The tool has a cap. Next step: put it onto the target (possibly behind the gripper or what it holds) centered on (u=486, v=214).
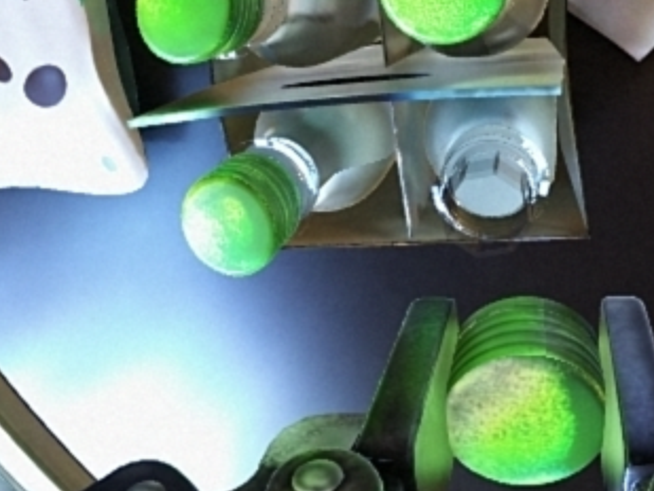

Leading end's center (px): [525, 362]
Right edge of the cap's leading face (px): [601, 365]
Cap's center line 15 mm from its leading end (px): [525, 417]
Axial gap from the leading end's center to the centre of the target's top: 35.1 mm
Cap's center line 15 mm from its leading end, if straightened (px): [527, 420]
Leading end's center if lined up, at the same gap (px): [476, 295]
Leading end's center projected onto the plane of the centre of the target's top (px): [523, 270]
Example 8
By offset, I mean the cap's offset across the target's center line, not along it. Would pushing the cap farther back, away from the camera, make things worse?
Yes
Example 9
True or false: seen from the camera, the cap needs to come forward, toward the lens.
True
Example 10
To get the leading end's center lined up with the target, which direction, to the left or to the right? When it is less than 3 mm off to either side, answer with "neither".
Left
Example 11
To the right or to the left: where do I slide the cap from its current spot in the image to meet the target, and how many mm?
To the left, 8.5 mm
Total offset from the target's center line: 15.3 mm
